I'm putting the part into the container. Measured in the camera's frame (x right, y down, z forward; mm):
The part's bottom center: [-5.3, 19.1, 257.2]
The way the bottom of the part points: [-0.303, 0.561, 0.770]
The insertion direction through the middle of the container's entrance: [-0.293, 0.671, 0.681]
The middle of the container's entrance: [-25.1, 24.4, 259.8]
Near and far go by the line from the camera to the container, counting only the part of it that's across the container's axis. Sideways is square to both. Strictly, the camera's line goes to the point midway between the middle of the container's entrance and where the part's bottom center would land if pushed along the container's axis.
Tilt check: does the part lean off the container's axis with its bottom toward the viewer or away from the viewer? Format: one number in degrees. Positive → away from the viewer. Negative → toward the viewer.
8

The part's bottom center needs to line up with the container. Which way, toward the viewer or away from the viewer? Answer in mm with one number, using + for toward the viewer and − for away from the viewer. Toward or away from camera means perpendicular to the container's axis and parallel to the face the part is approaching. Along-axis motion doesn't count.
6

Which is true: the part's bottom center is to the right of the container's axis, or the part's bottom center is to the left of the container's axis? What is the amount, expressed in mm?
Right, 16 mm

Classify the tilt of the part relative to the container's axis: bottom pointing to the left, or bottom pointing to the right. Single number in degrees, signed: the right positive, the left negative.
-3
